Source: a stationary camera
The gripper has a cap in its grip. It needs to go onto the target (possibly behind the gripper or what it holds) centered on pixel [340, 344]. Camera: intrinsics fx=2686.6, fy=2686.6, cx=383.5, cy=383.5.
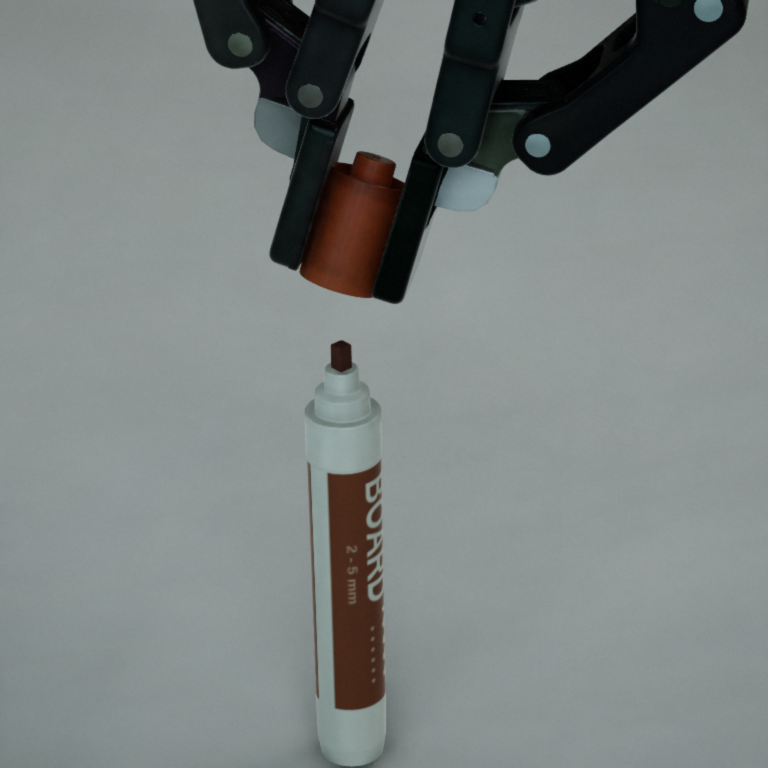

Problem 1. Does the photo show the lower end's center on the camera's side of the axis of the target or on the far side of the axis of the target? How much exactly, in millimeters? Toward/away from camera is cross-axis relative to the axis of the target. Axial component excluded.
Far side, 0.1 mm

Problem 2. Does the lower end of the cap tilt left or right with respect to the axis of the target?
Left

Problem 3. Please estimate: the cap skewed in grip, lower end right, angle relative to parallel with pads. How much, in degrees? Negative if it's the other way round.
1

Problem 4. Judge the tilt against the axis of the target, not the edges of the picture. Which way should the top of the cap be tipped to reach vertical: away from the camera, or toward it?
toward

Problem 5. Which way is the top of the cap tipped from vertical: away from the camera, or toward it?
away
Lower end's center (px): (337, 284)
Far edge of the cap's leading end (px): (334, 275)
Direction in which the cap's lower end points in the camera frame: [-0.30, 0.93, 0.23]
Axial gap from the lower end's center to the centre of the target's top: 15.1 mm
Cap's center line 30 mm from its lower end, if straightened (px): (333, 161)
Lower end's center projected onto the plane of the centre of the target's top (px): (339, 343)
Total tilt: 23°
